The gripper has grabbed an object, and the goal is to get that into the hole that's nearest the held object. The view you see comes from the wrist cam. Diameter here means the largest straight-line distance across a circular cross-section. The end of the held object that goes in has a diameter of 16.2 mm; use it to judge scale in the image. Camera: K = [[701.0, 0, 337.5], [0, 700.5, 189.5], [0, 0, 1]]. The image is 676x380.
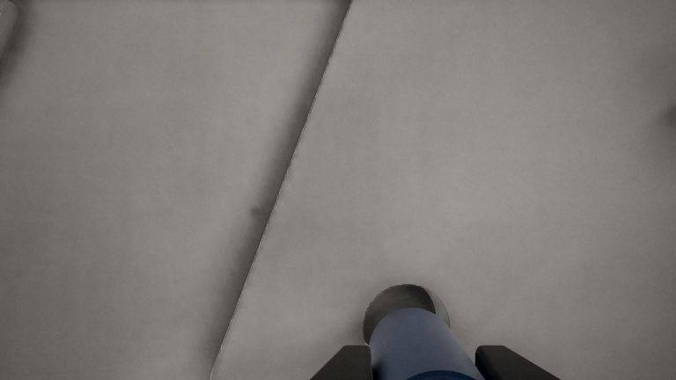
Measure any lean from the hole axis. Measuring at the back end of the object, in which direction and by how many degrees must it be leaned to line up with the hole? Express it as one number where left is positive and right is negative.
-5°
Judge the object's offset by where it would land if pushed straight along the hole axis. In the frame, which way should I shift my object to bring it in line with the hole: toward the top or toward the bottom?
top
